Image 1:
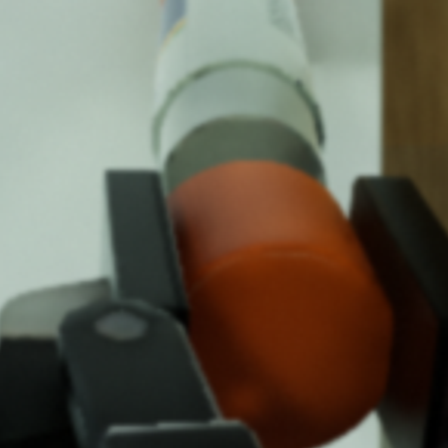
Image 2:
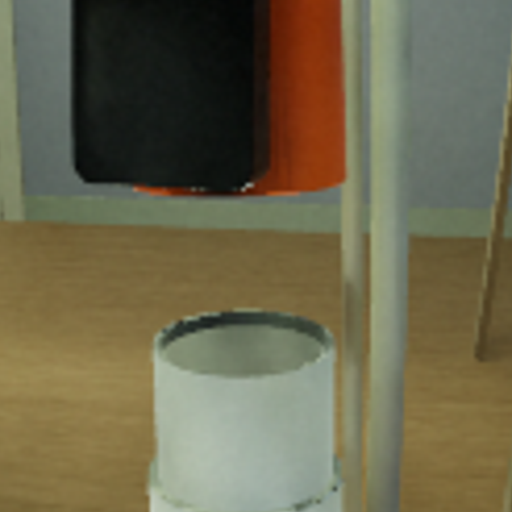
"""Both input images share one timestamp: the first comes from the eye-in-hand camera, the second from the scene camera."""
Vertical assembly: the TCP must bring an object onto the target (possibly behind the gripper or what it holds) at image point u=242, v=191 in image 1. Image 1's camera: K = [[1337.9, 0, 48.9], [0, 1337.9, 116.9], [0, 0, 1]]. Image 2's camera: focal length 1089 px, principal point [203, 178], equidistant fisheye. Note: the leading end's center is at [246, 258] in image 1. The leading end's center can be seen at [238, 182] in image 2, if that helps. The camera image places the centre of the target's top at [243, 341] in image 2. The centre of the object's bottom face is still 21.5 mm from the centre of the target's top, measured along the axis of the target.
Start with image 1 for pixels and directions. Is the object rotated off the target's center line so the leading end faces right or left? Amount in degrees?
Left, 5.9°
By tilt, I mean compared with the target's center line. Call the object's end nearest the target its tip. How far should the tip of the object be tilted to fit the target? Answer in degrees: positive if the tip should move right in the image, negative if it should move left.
+5.9°
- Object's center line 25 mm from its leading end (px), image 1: [278, 356]
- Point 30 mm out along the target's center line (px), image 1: [251, 292]
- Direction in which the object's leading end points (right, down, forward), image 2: [0.03, 0.99, 0.12]
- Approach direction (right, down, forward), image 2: [0.03, 0.97, 0.23]
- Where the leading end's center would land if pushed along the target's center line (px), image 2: [241, 341]
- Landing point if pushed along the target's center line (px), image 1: [240, 189]
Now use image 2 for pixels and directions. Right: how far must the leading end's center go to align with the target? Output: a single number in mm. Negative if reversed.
0.3
